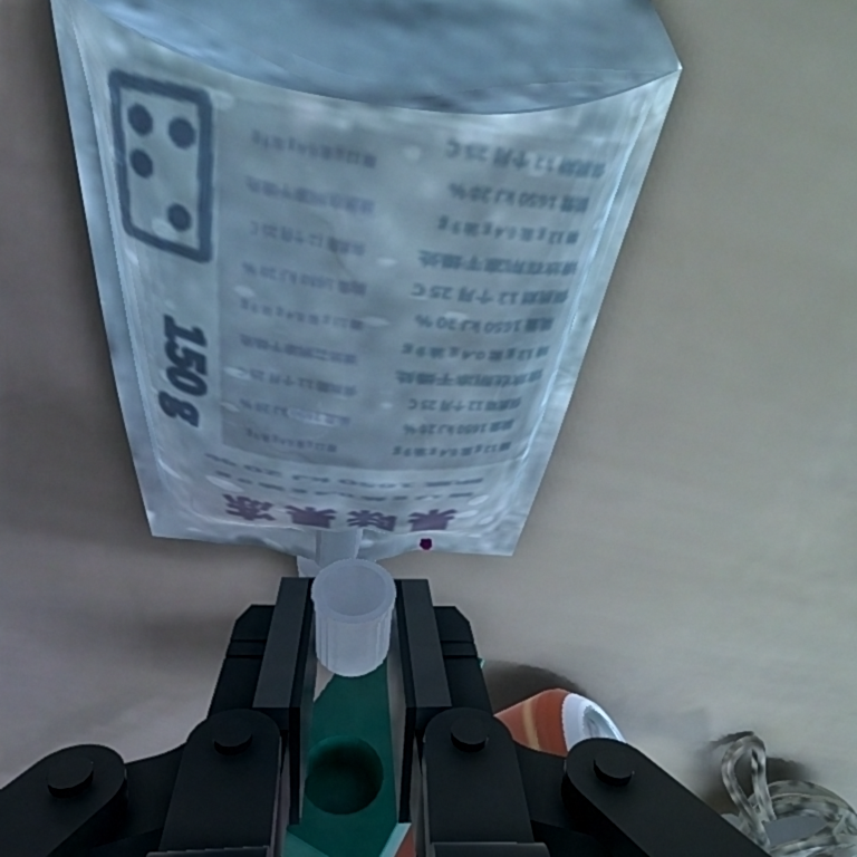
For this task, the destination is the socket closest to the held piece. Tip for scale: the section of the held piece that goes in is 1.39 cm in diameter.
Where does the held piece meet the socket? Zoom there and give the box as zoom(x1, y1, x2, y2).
zoom(130, 487, 500, 857)
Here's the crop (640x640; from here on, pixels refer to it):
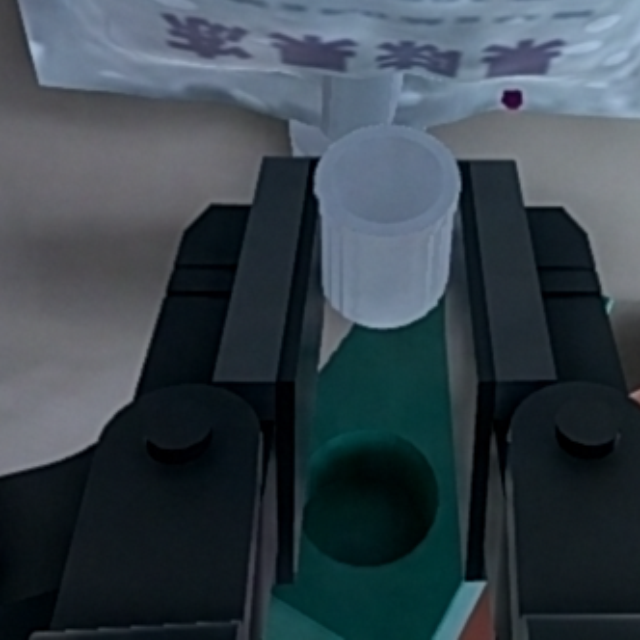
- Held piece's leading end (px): (384, 280)
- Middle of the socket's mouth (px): (367, 495)
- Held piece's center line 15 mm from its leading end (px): (387, 191)
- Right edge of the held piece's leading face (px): (447, 286)
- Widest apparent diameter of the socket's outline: 144 px
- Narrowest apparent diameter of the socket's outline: 138 px
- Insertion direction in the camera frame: [-0.15, 0.81, 0.57]
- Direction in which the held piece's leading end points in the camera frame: [-0.08, 0.80, 0.59]
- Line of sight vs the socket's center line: 30 degrees
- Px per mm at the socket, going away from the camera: 8.4
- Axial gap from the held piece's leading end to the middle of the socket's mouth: 24.4 mm
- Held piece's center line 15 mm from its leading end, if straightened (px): (397, 188)
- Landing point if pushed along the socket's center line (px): (366, 408)

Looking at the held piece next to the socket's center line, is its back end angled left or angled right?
Left

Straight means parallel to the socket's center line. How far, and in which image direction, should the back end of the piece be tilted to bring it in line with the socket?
4° to the right

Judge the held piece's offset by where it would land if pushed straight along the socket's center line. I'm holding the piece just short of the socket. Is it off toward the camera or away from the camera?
It's off away from the camera.

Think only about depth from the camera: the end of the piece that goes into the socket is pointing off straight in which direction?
Away from the camera

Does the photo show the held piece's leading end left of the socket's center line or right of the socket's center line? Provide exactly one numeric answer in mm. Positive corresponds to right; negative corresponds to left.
-1.6

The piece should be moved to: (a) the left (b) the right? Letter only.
b
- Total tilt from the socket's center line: 4 degrees
